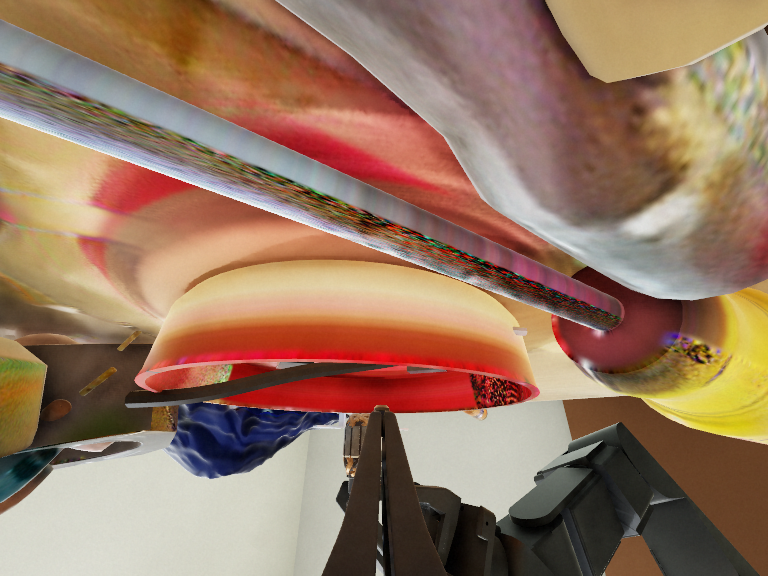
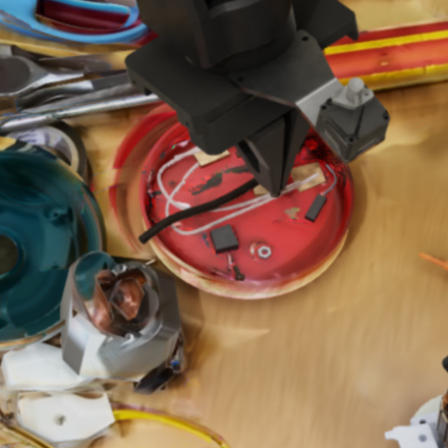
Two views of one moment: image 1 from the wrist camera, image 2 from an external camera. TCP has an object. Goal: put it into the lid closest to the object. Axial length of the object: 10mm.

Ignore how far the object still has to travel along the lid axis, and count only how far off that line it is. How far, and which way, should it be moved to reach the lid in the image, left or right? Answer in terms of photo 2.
14.7 mm left
